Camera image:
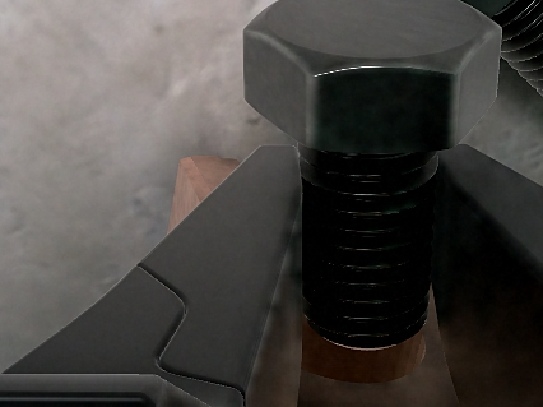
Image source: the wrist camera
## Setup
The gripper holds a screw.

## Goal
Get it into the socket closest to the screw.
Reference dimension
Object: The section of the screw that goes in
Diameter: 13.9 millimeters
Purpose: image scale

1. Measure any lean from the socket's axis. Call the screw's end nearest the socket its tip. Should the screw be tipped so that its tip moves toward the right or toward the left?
Its tip should move toward the left.
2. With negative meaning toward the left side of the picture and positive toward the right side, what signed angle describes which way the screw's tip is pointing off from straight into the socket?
+9.7°
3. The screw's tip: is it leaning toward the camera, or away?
away
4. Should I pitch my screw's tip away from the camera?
No.
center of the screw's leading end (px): (364, 314)
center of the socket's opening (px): (335, 324)
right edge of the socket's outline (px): (425, 350)
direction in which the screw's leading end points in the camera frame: [0.03, 0.93, 0.37]
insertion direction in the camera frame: [-0.16, 0.93, 0.32]
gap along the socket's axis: 1.9 mm
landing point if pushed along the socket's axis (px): (360, 329)
